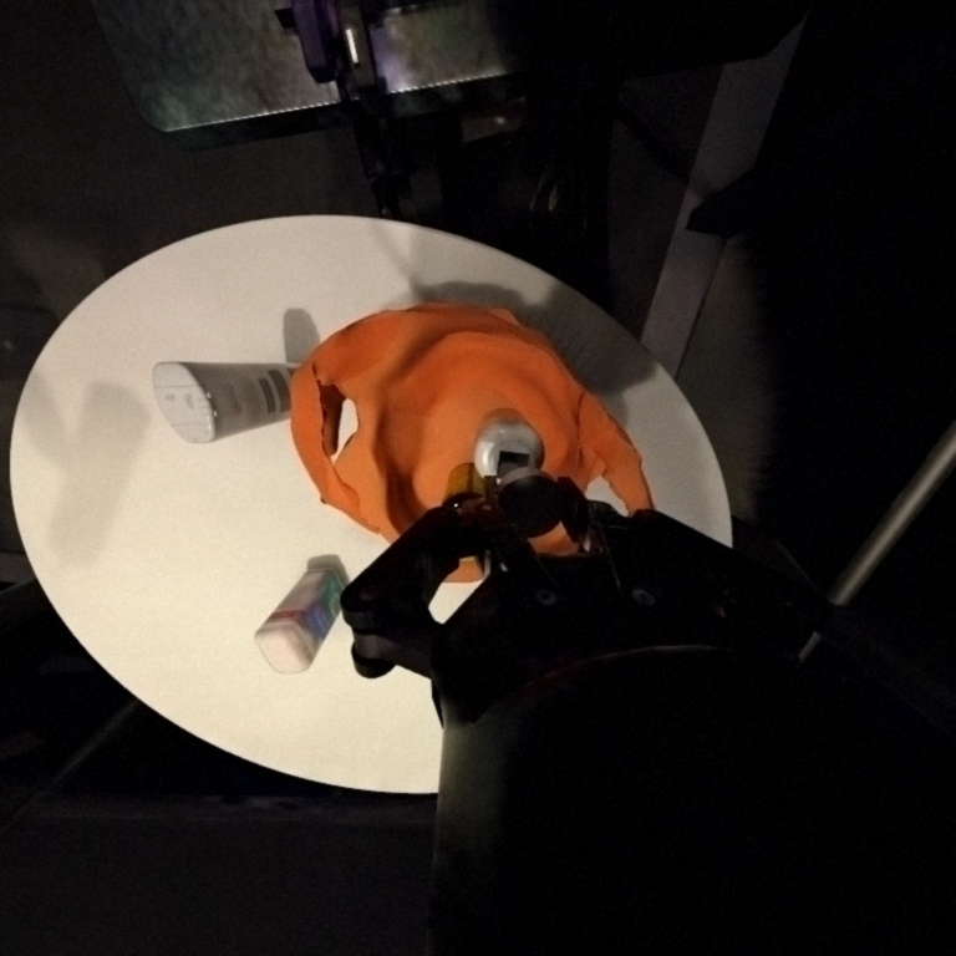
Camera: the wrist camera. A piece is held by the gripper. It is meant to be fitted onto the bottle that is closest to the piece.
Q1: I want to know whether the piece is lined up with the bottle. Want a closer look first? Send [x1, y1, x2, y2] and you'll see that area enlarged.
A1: [440, 420, 570, 550]
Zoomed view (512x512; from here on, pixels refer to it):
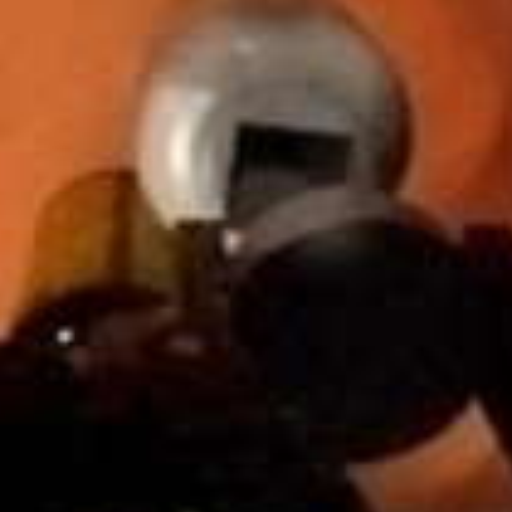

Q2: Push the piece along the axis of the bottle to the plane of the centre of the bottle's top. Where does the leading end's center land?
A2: [310, 218]

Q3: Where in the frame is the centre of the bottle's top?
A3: [286, 184]

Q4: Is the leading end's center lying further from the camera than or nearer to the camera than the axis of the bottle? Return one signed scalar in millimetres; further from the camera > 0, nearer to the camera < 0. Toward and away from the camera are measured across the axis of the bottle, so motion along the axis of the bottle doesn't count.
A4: 7.8

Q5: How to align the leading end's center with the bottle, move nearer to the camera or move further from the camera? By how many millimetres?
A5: 7.8 mm nearer

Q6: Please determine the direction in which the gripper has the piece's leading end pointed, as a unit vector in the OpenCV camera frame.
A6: [-0.01, -0.38, 0.93]

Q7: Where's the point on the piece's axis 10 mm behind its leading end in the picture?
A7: [348, 327]

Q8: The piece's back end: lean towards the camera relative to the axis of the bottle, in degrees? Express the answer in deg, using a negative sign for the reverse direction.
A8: 0

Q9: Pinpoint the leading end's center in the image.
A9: [337, 297]

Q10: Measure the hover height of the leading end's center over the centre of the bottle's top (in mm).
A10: 33.3
